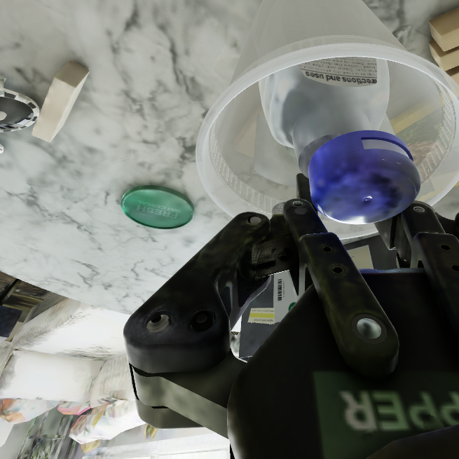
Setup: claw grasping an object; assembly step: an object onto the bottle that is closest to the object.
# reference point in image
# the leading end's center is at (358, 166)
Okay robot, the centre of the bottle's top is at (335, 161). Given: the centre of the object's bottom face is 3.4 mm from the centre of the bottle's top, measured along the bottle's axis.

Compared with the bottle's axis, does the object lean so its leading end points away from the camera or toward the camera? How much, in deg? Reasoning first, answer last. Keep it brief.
If it were straight, the object would be seen about 50° from end-on
It's seen about 51° from end-on
Its tail end leans 51 - 50 = 1° away from the camera, so its leading end points toward the camera
So: toward, 1°
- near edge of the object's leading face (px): (352, 131)
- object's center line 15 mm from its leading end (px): (366, 198)
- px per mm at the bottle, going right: 2.5
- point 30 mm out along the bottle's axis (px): (348, 227)
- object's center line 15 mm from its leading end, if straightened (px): (366, 198)
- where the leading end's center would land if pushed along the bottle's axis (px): (356, 160)
